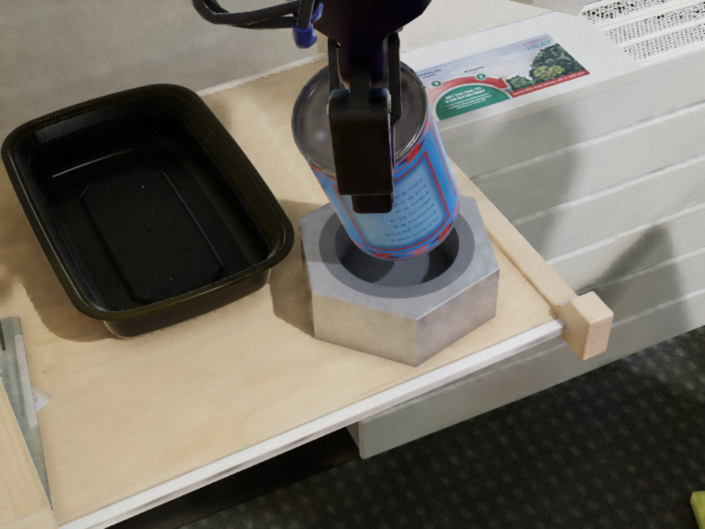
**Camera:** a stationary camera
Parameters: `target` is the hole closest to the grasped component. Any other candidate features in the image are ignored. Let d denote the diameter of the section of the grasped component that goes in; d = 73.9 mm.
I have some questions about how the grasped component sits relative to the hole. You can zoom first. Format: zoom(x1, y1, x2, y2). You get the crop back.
zoom(260, 80, 490, 310)
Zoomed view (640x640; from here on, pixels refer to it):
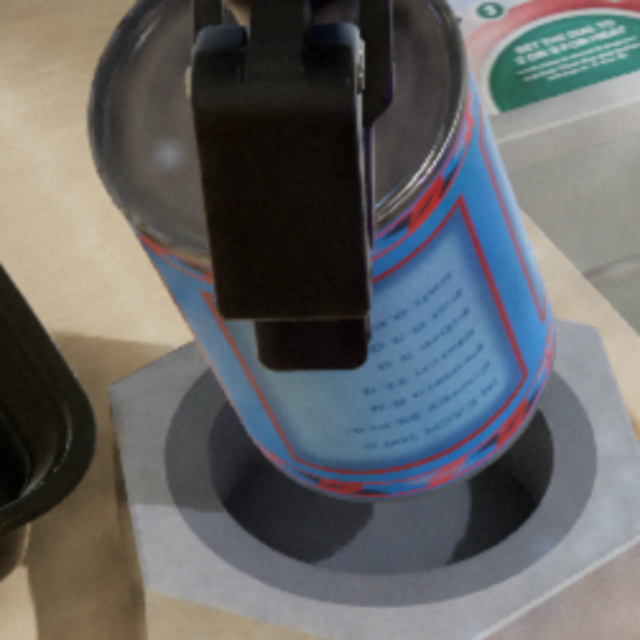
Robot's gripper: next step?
Swing the grasped component's upper end 12° right and 21° away from the camera, pivoting on its leading end. Move the grasped component 2.7 mm left and 4.1 mm towards the camera. Then guide it straight in.
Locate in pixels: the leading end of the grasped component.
(392, 353)
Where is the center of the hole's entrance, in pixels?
(380, 451)
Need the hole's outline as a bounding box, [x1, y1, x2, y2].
[208, 337, 553, 574]
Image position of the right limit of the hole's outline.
(554, 452)
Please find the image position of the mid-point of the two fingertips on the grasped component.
(326, 221)
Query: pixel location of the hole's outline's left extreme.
(206, 450)
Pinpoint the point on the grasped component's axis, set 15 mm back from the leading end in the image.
(379, 323)
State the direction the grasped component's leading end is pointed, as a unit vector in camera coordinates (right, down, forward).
[0.24, 0.40, 0.88]
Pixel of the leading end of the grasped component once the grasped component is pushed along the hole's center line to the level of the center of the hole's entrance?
(392, 439)
